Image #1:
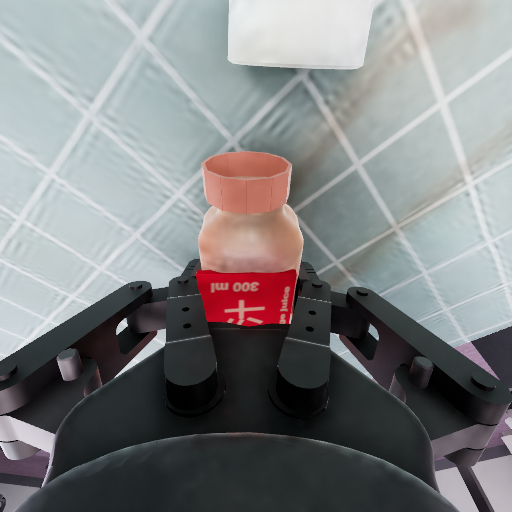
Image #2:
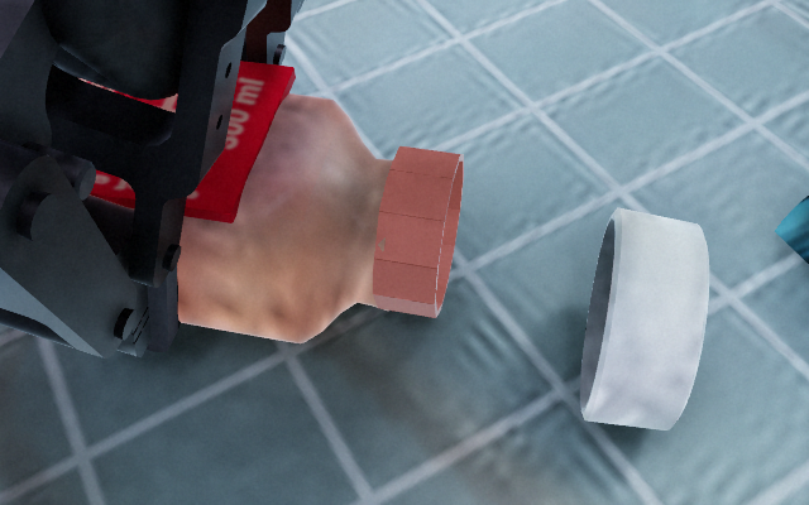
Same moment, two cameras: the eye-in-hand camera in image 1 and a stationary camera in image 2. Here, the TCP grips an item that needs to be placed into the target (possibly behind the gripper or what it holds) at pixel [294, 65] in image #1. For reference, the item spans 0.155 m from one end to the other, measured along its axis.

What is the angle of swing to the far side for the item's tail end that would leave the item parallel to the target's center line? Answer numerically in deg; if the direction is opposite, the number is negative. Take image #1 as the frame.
0.6
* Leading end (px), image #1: [246, 163]
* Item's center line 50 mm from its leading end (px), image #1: [246, 261]
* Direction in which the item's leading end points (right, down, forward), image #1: [0.02, -0.79, -0.61]
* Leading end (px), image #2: [451, 235]
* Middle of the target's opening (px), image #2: [597, 313]
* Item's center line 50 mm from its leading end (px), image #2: [234, 202]
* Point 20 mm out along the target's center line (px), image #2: [496, 296]
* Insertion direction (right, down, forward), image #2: [0.98, 0.15, -0.16]
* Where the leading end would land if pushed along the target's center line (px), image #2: [600, 258]
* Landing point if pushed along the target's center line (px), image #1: [247, 63]
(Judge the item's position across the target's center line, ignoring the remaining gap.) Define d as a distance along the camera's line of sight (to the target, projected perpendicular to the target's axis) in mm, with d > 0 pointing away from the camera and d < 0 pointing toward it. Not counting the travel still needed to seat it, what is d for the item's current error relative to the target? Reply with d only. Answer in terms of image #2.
10.0
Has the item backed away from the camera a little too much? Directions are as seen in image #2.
Yes
